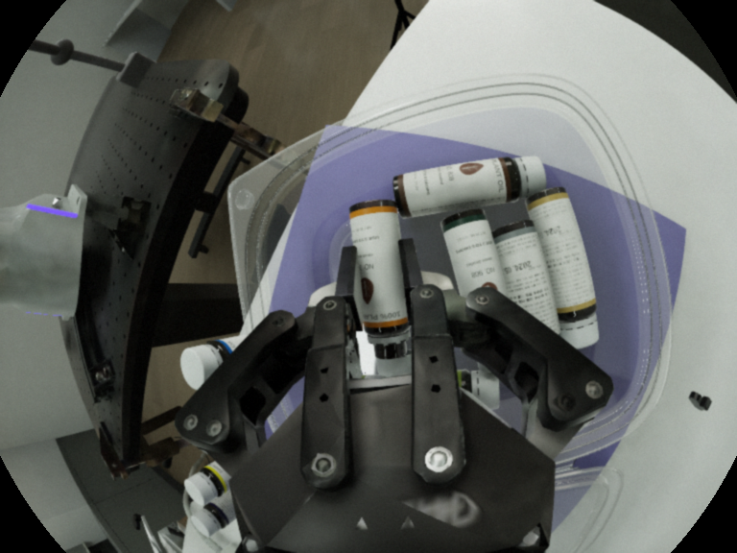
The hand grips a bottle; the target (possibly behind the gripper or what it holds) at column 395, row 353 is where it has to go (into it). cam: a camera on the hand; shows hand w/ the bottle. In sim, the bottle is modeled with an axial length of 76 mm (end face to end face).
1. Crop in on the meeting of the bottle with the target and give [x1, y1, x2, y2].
[310, 230, 470, 390]
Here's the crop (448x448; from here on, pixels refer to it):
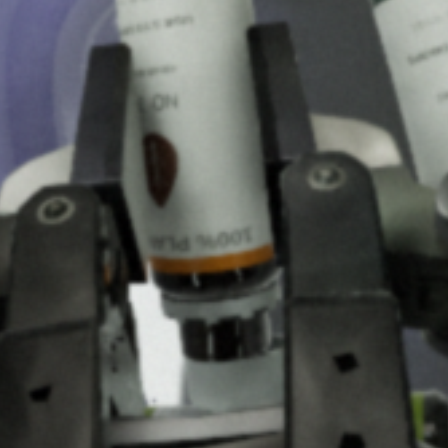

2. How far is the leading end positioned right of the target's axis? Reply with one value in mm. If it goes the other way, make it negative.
-3

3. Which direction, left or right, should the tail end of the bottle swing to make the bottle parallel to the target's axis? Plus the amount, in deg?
0°

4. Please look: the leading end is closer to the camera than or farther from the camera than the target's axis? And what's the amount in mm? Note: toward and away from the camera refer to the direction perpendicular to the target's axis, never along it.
Unclear from this view: probably between 10 mm closer and 1 mm farther. A closer look or another angle would help.

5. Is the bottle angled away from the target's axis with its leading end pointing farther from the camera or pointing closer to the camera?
farther

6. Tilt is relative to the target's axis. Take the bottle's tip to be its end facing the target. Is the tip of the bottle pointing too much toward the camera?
No
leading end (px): (226, 347)
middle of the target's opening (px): (240, 346)
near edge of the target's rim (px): (241, 357)
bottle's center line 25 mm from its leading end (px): (210, 213)
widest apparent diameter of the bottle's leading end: 90 px
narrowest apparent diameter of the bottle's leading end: 28 px
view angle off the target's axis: 78°
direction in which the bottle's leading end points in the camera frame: [0.13, 0.99, 0.03]
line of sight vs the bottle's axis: 72°
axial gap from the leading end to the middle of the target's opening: 1 mm
